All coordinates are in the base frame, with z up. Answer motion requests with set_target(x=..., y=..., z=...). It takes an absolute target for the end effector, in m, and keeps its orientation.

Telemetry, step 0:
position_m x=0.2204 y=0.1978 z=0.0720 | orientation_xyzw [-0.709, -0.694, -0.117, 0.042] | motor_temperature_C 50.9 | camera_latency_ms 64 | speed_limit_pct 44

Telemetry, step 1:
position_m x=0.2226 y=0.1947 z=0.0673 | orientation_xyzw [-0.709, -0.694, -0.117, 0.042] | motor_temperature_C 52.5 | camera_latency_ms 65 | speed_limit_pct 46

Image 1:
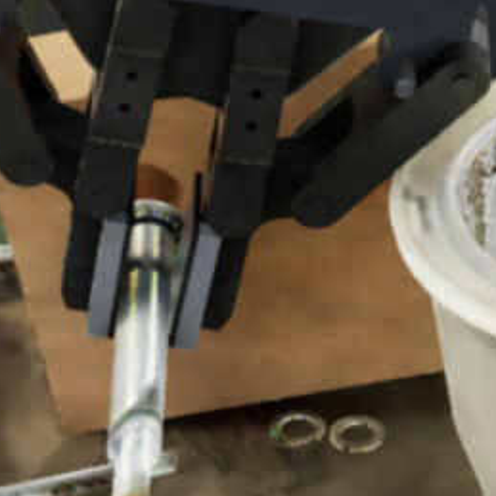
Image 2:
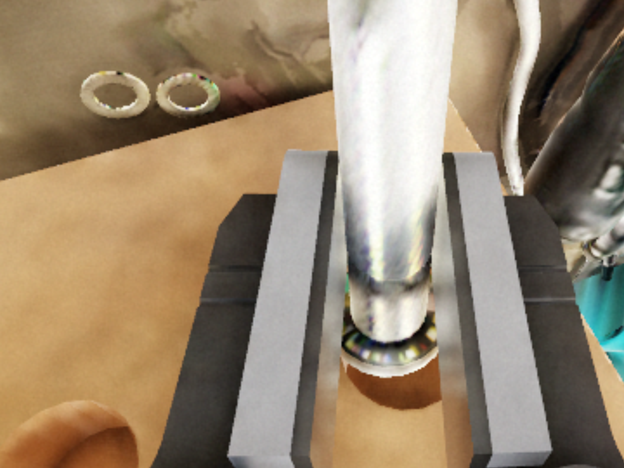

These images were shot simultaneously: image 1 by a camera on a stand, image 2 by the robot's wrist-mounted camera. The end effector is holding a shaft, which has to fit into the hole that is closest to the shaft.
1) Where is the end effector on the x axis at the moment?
0.2226
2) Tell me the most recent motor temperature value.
52.5 C
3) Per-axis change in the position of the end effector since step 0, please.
x=0.0022 y=-0.0031 z=-0.0047
